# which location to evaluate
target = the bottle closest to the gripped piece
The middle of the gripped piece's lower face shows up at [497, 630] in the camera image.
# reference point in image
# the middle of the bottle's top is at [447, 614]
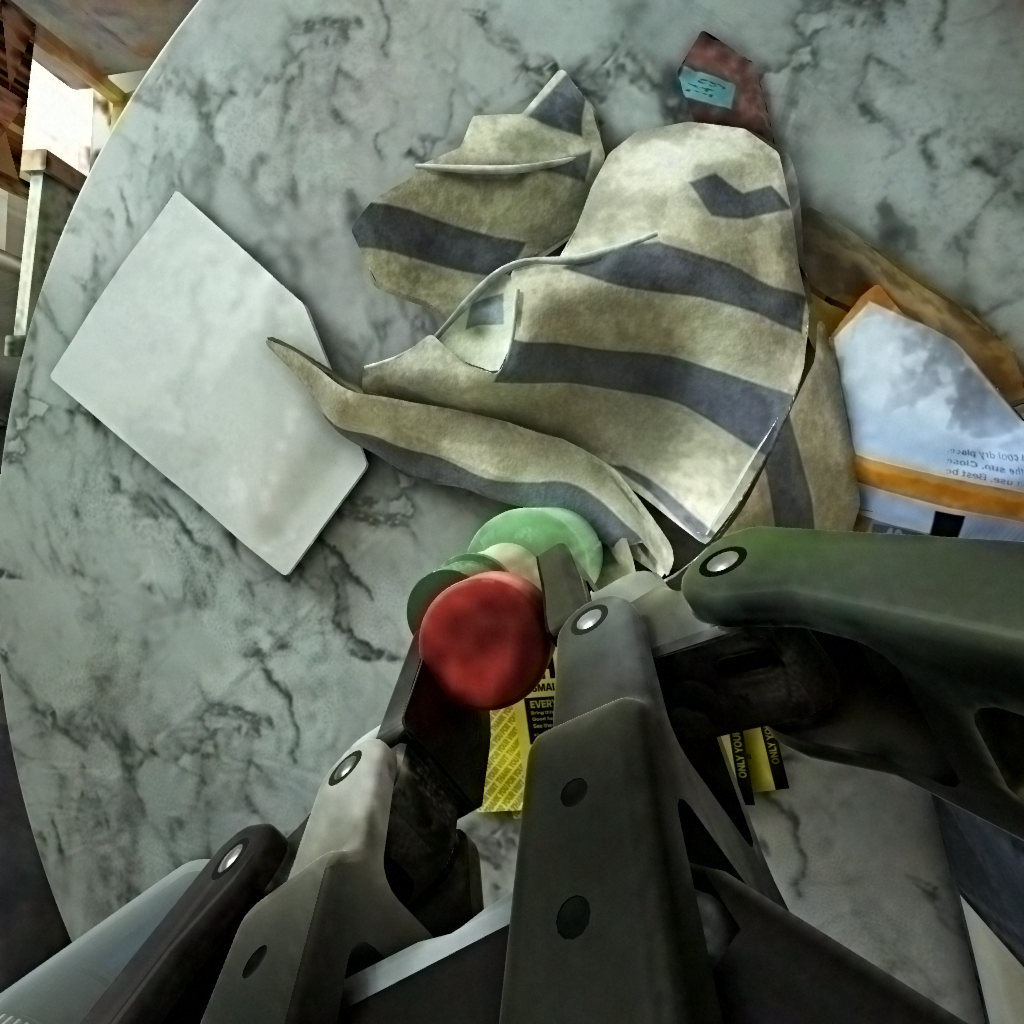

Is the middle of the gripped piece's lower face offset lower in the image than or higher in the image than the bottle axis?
lower
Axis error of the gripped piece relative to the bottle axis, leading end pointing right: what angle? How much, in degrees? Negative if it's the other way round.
0.0
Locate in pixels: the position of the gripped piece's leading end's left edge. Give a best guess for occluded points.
[439, 627]
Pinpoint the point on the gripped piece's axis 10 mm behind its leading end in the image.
[485, 642]
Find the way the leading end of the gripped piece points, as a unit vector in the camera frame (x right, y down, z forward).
[0.19, 0.00, 0.98]
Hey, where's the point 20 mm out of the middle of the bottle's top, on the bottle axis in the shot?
[415, 635]
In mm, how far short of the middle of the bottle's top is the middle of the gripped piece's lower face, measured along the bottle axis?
6.4 mm
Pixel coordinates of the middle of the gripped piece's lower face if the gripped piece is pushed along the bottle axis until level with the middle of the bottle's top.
[503, 623]
